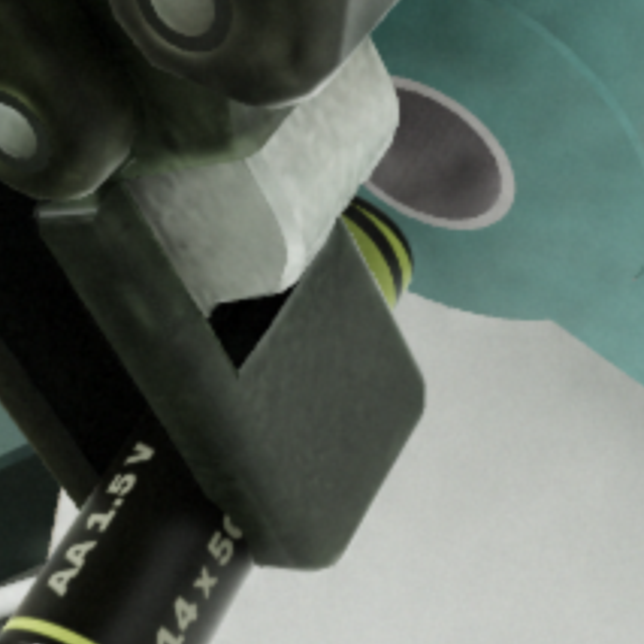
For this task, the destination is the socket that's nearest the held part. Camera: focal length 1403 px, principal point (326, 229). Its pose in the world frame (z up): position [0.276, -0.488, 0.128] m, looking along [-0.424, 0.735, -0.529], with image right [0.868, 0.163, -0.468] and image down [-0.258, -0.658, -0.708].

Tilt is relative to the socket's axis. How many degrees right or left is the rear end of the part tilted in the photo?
3° right.
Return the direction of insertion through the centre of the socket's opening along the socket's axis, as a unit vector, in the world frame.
[0.38, 0.92, 0.00]
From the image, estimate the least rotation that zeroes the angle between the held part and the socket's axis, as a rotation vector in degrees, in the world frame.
[1, 0, -5]
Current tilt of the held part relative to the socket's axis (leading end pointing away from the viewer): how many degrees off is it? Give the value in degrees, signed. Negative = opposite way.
+5
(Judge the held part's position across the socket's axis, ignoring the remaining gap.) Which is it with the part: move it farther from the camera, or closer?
Move it farther from the camera, 1 mm.
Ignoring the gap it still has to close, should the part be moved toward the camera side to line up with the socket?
No
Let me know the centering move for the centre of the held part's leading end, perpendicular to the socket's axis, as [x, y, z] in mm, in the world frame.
[-0.3, 0.1, -1.9]
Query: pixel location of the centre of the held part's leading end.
(353, 228)
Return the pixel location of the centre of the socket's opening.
(418, 155)
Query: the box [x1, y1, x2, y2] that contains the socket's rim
[339, 86, 501, 219]
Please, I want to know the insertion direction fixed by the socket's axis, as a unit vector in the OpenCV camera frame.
[0.48, -0.71, 0.52]
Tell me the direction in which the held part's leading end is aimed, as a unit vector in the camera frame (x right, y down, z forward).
[0.42, -0.69, 0.59]
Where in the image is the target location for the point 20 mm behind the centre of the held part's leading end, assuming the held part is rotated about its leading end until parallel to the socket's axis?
(244, 390)
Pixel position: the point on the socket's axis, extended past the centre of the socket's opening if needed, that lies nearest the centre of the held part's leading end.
(360, 242)
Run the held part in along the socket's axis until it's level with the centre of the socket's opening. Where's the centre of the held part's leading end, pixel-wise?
(412, 141)
